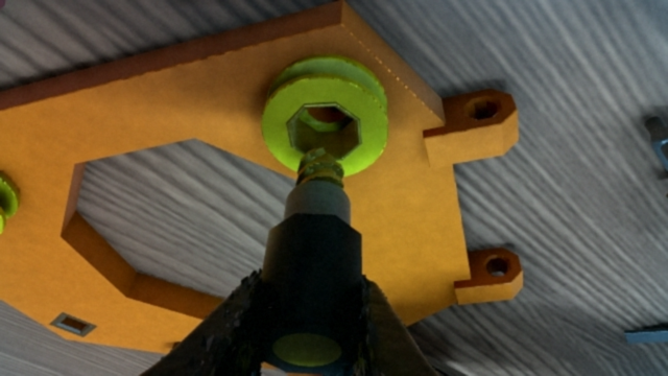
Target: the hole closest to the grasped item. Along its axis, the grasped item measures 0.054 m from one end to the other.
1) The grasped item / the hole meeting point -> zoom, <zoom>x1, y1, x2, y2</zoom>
<zoom>160, 70, 430, 340</zoom>
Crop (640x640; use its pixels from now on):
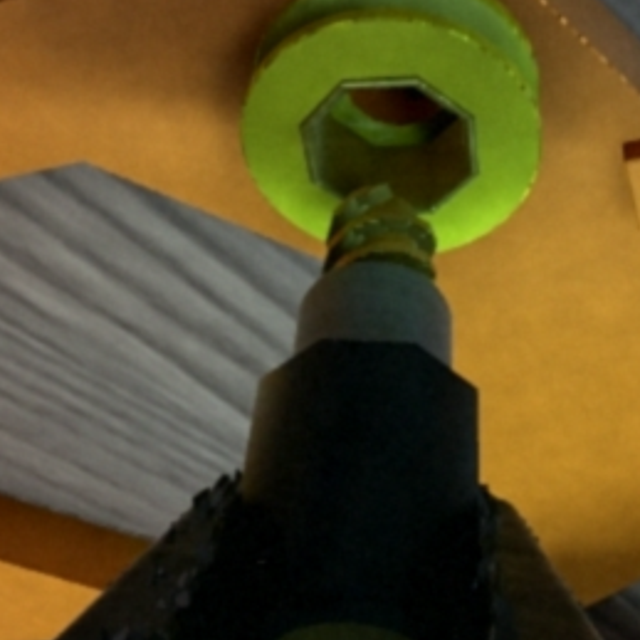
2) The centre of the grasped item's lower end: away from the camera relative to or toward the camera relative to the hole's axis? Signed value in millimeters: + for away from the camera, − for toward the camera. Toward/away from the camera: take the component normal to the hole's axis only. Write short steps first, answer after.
Leading end at (383, 219), hole at (389, 151)
Gap along the axis ≈ 4.6 mm
Pushed straight in, it lands at (386, 193)
Its miss has a component of 41.4 px away from the camera
Scale that way ≈ 6.72 px/mm
Offset = 41.4 / 6.72 = 6.2 mm
Answer: 6.2
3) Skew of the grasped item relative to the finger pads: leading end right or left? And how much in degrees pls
0 deg
